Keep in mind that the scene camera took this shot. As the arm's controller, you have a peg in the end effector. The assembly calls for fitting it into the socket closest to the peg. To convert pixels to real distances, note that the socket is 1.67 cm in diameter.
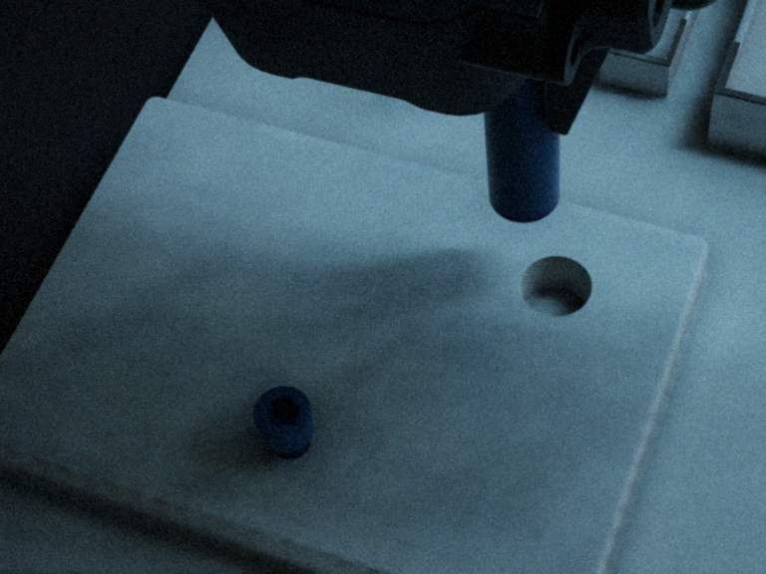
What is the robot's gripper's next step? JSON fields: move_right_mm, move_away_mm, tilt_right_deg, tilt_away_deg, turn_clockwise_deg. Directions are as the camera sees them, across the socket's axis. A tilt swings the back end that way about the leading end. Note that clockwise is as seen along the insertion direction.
{"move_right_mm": 7.2, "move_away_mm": -7.7, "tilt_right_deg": 1, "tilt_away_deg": -1, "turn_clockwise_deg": 0}
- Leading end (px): (524, 195)
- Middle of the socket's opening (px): (555, 285)
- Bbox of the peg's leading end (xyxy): [489, 167, 559, 224]
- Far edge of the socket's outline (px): (555, 256)
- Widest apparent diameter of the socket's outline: 71 px
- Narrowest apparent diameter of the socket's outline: 59 px
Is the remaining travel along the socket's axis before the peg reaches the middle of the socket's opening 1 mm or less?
No
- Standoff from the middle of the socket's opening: 26 mm
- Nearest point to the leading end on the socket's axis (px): (556, 222)
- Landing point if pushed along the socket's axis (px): (525, 258)
